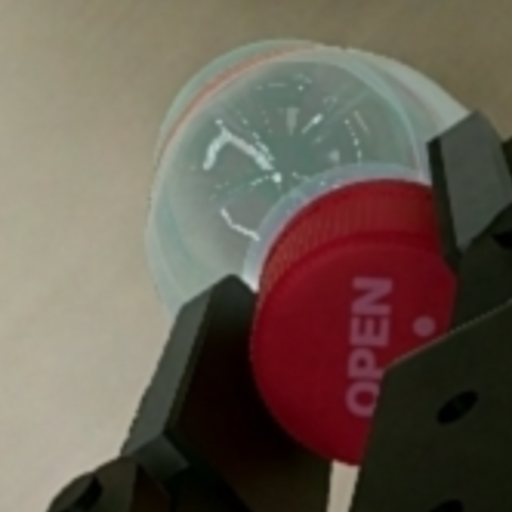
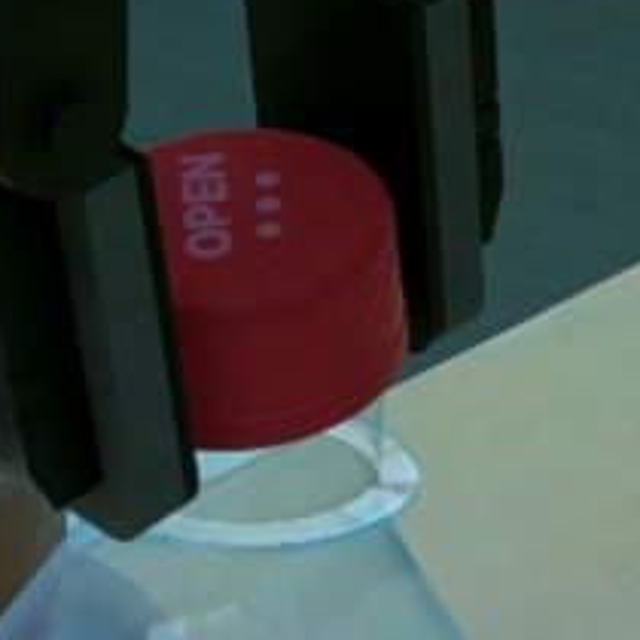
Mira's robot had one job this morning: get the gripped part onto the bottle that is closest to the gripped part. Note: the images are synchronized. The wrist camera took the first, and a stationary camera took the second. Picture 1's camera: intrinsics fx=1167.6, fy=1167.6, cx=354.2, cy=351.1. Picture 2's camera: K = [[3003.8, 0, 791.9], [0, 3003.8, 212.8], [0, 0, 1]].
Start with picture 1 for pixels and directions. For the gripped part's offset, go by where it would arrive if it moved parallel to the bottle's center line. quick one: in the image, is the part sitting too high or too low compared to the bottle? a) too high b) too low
a
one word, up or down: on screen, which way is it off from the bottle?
up
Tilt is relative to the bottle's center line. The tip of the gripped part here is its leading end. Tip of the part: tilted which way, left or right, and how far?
9° to the right
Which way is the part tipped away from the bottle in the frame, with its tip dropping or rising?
rising
